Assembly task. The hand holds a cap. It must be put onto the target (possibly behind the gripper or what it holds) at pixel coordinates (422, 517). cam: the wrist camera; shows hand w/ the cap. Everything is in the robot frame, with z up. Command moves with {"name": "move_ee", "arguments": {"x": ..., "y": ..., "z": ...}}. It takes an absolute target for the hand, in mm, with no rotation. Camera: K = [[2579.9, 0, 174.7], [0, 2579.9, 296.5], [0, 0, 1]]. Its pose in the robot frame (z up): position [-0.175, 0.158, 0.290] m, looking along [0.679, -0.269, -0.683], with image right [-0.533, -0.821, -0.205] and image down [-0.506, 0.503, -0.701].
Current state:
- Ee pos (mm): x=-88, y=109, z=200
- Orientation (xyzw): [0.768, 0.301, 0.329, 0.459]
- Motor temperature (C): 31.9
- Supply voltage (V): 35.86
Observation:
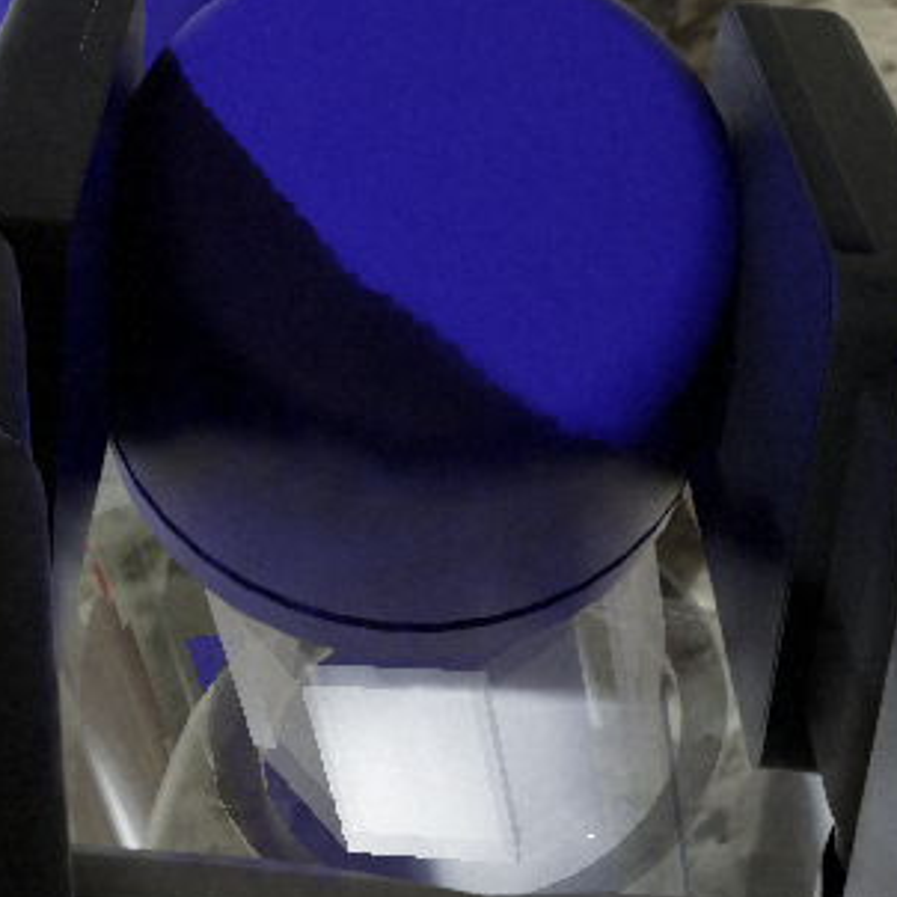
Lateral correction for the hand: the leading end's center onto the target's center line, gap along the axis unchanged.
{"name": "move_ee", "arguments": {"x": -85, "y": 108, "z": 200}}
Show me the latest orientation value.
[0.768, 0.301, 0.329, 0.459]
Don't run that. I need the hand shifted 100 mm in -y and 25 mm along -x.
{"name": "move_ee", "arguments": {"x": -113, "y": 9, "z": 200}}
